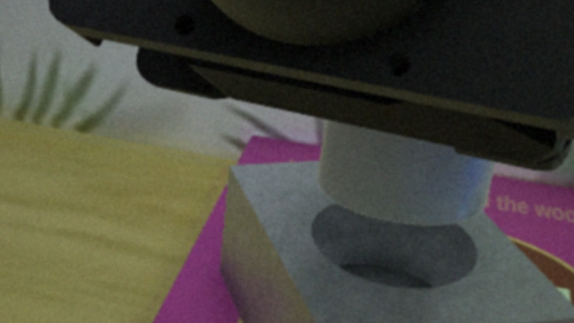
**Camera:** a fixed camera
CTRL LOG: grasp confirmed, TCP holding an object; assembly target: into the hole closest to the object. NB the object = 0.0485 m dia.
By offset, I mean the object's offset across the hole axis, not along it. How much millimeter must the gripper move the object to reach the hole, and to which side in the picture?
1.2 mm to the right

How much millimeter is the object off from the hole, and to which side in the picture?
1.2 mm to the left

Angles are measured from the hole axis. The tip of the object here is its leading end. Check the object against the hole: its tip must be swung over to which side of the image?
Left

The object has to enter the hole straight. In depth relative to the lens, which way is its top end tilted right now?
Away from the lens

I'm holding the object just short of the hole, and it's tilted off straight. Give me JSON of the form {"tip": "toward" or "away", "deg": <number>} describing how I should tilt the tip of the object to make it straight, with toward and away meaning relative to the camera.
{"tip": "away", "deg": 7}

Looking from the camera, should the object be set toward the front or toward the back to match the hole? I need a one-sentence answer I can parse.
It should be set toward the front.

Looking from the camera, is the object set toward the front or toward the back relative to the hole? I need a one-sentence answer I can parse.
It is set toward the back.

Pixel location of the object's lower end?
(399, 192)

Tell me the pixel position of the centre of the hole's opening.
(393, 239)

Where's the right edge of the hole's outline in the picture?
(477, 257)

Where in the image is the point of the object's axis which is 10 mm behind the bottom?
(405, 160)

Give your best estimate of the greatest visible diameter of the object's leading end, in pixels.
170

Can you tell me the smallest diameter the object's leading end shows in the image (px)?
59

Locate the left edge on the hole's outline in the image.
(312, 222)

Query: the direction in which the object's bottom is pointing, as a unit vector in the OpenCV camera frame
[-0.08, 0.88, 0.47]

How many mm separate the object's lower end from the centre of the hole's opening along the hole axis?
13.9 mm

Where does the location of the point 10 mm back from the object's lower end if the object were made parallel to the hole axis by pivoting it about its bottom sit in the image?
(406, 161)

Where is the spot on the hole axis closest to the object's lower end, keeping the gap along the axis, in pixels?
(403, 198)

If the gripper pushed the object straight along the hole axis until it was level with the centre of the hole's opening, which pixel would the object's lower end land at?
(390, 233)
